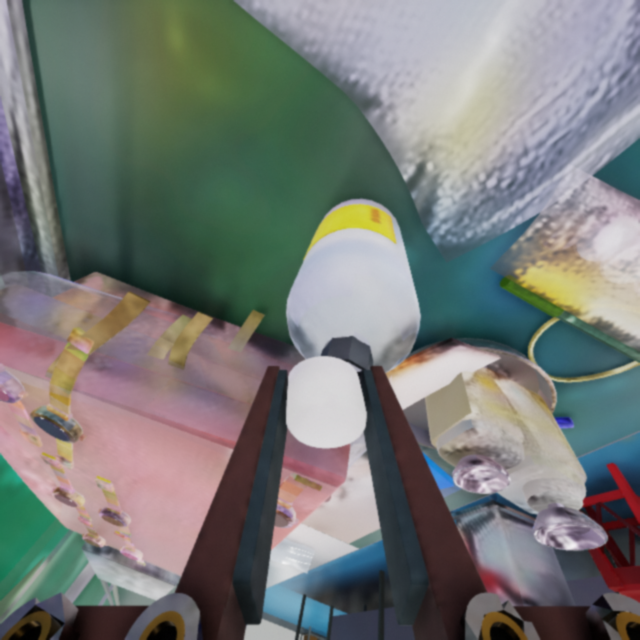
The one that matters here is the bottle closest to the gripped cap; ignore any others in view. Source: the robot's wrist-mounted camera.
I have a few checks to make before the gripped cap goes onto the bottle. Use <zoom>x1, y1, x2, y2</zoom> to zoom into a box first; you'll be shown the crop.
<zoom>250, 290, 420, 460</zoom>
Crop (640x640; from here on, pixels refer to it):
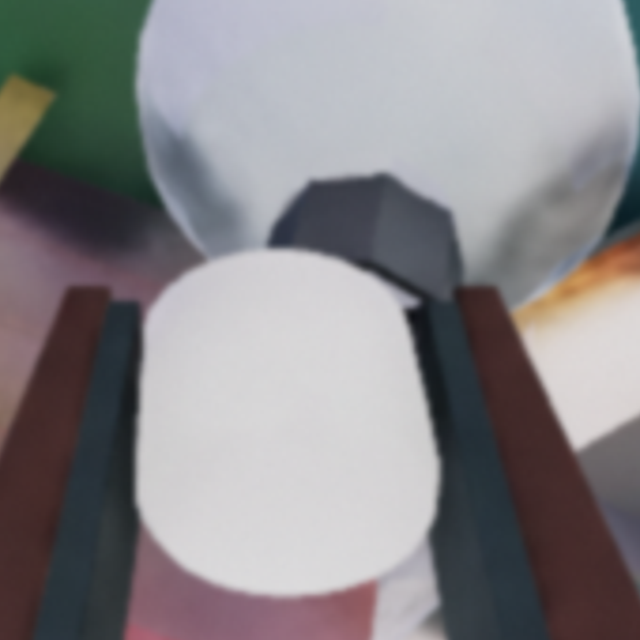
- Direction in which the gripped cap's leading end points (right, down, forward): [-0.01, -0.56, 0.83]
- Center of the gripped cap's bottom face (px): [275, 350]
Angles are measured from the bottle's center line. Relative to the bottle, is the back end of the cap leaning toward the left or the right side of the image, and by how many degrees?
Toward the right side, 12 degrees
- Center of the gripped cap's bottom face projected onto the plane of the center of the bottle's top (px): [285, 311]
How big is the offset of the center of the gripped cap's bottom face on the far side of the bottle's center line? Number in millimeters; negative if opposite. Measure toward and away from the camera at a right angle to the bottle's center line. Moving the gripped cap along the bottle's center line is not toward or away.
-2
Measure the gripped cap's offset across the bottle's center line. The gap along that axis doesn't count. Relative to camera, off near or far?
Near
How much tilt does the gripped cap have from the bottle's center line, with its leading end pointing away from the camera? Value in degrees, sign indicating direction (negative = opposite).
2
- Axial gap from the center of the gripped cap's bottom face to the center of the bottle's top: 6 mm
